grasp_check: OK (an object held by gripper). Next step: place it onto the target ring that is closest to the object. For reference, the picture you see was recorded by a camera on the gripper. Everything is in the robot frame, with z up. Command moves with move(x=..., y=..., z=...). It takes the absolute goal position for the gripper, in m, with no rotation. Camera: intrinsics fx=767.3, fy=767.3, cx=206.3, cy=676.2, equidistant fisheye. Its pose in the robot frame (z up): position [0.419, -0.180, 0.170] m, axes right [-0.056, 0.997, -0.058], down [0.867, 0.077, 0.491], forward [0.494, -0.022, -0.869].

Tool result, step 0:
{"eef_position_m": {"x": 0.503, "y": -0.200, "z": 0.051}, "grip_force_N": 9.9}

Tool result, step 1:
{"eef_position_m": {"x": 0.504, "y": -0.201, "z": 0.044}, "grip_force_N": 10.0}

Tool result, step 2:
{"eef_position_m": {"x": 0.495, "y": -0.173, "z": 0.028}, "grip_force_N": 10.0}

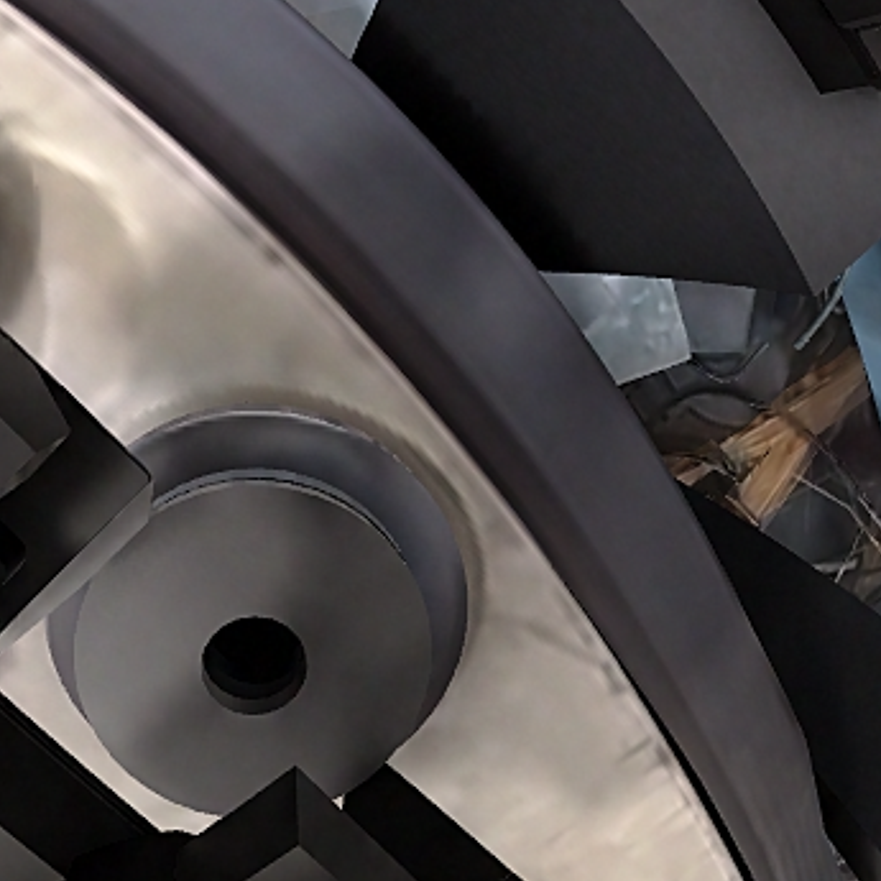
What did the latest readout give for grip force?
10.0 N

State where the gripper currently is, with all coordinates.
{"x": 0.495, "y": -0.173, "z": 0.028}

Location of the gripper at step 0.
{"x": 0.503, "y": -0.200, "z": 0.051}

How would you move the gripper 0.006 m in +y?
move(x=0.495, y=-0.167, z=0.028)

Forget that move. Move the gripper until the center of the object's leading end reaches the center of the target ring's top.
move(x=0.495, y=-0.172, z=0.021)
